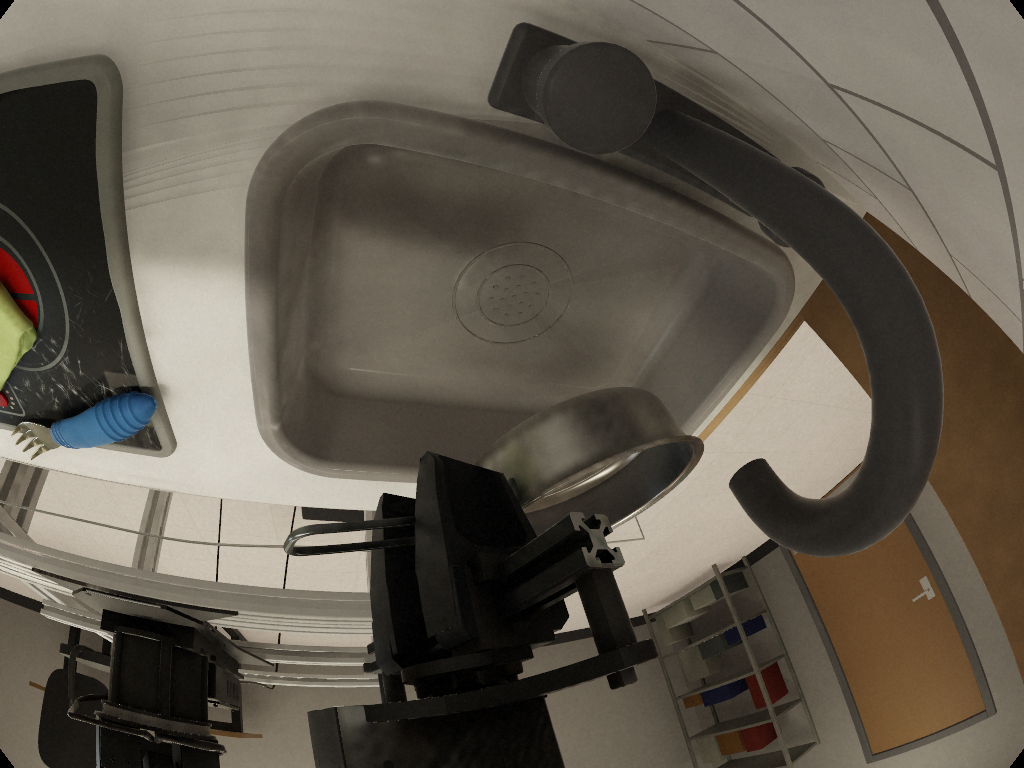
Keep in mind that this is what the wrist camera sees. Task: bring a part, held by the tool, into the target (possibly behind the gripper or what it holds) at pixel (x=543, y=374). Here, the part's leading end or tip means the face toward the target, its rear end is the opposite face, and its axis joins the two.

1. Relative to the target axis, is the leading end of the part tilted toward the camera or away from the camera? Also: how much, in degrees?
Toward, 9°

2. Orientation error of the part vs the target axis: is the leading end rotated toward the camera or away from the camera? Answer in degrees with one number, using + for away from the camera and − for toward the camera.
-9

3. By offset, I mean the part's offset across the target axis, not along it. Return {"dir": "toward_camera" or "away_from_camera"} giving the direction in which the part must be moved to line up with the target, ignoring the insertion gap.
{"dir": "toward_camera"}

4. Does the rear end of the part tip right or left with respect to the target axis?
Right
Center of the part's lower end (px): [564, 453]
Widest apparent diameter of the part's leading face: 209 px
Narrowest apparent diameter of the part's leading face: 83 px
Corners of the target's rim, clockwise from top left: [281, 121], [802, 284], [645, 478], [277, 466]
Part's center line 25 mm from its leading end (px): [590, 505]
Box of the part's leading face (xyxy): [465, 383, 654, 504]
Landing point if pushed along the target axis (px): [544, 396]
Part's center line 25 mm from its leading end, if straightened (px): [582, 505]
